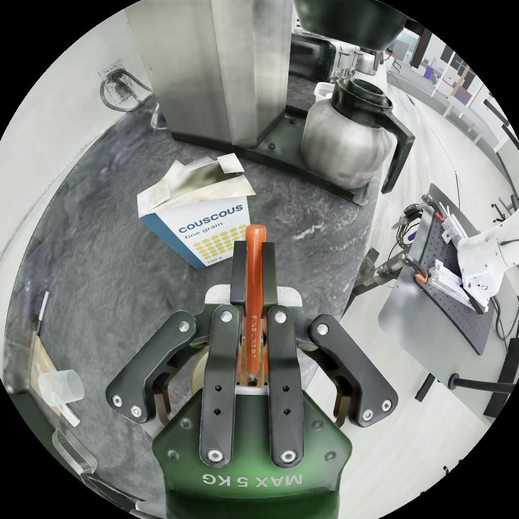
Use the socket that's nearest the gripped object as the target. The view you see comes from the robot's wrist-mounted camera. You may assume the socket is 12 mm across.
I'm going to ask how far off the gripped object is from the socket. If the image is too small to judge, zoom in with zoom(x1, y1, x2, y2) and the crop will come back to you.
zoom(220, 330, 320, 430)
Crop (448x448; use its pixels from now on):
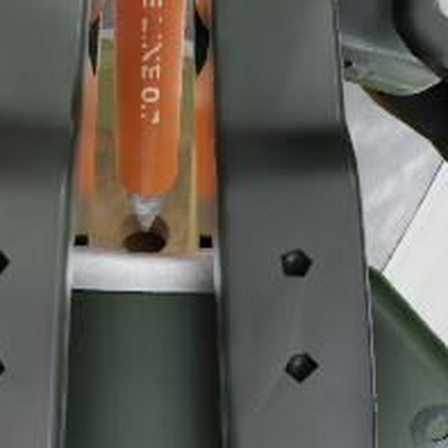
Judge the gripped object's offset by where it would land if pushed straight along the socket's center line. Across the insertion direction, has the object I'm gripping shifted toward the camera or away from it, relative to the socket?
It has shifted toward the camera.
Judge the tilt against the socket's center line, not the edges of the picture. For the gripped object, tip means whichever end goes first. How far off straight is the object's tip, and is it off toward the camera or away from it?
9.0°, toward the camera
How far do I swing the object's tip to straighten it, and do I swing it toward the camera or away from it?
9.0°, away from the camera
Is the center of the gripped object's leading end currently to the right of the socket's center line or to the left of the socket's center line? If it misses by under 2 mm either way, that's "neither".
neither
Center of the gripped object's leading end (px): (145, 229)
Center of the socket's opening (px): (144, 233)
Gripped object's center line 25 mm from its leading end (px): (146, 165)
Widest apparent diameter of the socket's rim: 52 px
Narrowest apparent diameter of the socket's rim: 44 px
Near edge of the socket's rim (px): (144, 256)
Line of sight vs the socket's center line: 23.0 deg
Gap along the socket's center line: 15.0 mm
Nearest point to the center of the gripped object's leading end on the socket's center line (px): (144, 208)
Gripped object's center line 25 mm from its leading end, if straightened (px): (145, 181)
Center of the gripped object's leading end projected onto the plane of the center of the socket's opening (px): (145, 253)
